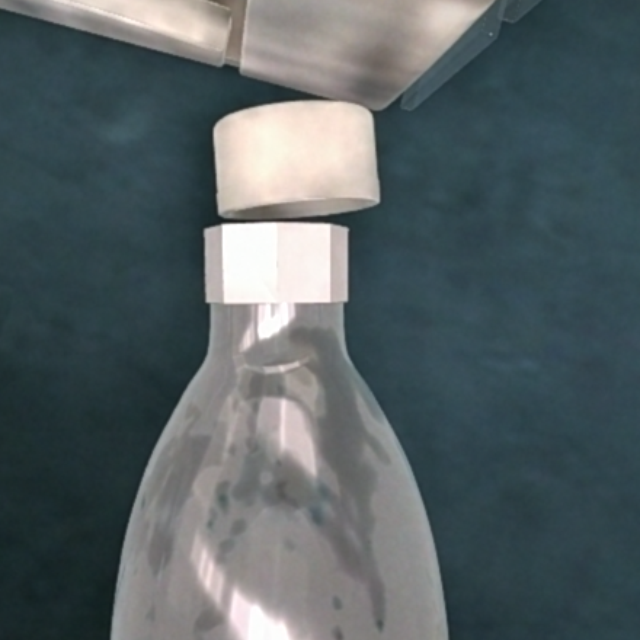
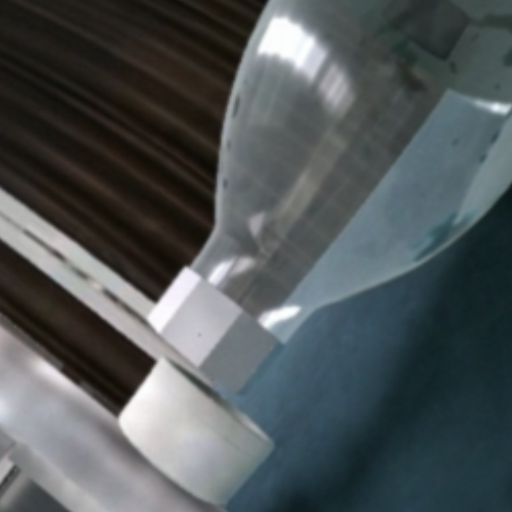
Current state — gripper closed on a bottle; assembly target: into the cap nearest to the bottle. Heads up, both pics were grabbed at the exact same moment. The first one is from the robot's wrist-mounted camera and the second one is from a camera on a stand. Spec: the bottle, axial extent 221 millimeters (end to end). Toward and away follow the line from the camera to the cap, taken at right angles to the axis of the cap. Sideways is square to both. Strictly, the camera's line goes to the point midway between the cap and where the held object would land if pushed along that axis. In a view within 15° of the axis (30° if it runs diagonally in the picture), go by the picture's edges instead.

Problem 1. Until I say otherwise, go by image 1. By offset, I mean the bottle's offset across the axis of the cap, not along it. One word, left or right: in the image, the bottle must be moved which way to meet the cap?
right
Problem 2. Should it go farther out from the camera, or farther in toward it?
Farther out from the camera, 10.5 mm.
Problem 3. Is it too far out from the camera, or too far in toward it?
Too far in toward the camera, 10.5 mm.
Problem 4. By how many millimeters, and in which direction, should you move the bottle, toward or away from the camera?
10.5 mm away from the camera
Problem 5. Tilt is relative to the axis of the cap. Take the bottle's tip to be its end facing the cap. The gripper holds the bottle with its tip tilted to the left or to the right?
The tip is tilted to the right.
